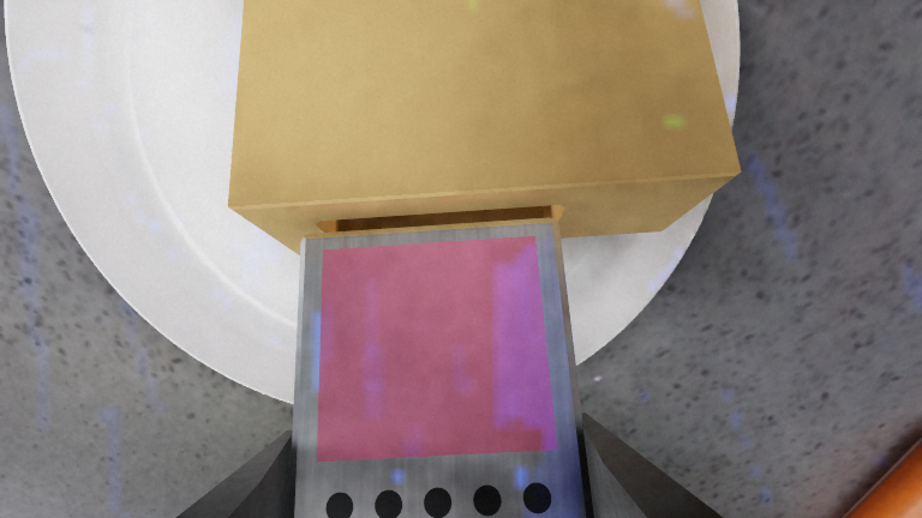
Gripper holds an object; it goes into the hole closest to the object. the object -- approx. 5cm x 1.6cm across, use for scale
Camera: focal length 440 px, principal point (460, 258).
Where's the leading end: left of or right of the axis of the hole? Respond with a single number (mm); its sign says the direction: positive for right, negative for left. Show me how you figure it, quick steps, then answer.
Leading end at (432, 236), hole at (442, 226)
Gap along the axis ≈ 3.5 mm
Pushed straight in, it lands at (431, 220)
Its miss has a component of 10.8 px left
Scale that way ≈ 4.66 px/mm
Offset = 10.8 / 4.66 = 2.3 mm
Answer: -2.3
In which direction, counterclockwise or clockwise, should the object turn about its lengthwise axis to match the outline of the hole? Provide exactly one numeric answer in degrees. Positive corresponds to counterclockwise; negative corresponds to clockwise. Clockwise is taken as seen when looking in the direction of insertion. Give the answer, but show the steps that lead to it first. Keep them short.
Across its leading end, its midline runs from (313, 243) to (552, 228)
Matched to the hole, that would run from (312, 243) to (552, 228)
So it's rolled about 1° counterclockwise
Answer: -1
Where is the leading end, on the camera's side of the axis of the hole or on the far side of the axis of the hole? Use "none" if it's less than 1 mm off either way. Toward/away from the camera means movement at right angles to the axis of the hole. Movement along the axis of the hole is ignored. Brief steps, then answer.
Leading end at (432, 236), hole at (442, 226)
Gap along the axis ≈ 3.5 mm
Pushed straight in, it lands at (431, 220)
Its miss has a component of 7.4 px towards the camera
Scale that way ≈ 1.55 px/mm
Offset = 7.4 / 1.55 = 4.8 mm
Answer: Camera's side
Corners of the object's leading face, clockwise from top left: (298, 231), (559, 214), (547, 239), (326, 254)
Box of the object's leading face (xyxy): [298, 214, 559, 254]
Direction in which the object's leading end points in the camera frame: [-0.05, -0.96, 0.26]
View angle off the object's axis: 72°
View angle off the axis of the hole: 71°
